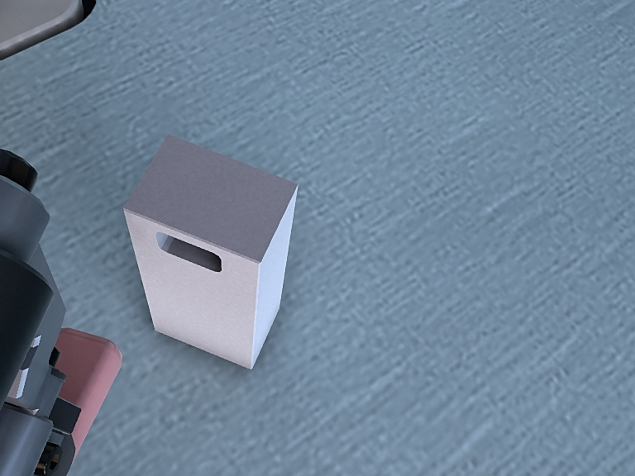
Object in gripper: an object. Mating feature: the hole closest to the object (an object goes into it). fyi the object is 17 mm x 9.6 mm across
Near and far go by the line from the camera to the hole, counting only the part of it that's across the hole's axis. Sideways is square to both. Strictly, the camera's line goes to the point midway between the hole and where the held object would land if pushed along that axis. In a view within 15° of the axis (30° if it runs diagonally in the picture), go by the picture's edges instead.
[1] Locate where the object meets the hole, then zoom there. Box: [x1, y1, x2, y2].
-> [0, 140, 320, 460]
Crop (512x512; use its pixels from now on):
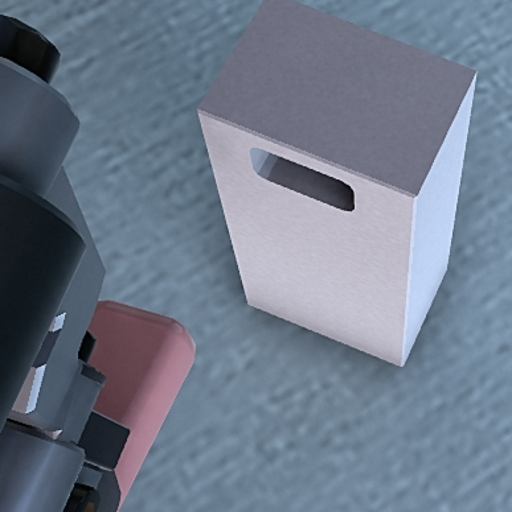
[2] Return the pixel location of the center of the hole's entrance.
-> (302, 180)
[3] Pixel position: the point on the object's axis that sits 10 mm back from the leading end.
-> (118, 376)
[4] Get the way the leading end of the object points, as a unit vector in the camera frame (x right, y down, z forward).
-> [0.30, -0.79, 0.53]
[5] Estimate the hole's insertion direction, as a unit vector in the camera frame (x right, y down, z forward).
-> [0.36, -0.81, 0.47]
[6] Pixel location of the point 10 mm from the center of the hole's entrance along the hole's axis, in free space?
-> (275, 230)
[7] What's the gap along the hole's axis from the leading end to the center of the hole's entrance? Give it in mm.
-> 31 mm
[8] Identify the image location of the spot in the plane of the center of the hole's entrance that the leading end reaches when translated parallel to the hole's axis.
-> (243, 153)
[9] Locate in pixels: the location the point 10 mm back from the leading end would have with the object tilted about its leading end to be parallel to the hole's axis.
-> (116, 376)
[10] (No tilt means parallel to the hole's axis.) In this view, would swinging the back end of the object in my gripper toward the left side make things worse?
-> No
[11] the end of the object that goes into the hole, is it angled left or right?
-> left
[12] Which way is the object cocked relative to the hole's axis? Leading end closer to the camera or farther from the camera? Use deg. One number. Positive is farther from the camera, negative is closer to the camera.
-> 4.5
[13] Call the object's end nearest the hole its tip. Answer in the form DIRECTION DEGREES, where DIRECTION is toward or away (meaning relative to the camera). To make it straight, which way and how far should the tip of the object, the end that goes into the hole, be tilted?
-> toward 4.5
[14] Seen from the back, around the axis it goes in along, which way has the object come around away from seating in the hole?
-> Counterclockwise
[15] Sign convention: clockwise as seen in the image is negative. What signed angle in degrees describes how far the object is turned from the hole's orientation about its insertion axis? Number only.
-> 9.3
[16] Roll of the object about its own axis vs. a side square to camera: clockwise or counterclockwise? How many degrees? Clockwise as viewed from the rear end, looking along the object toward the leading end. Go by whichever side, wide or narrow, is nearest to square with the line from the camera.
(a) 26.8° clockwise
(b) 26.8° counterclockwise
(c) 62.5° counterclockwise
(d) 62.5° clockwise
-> b
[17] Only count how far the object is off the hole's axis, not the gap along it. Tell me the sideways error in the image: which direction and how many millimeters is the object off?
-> Left, 11 mm
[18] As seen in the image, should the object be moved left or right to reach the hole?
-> Right
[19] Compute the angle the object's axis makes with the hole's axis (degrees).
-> 4.8
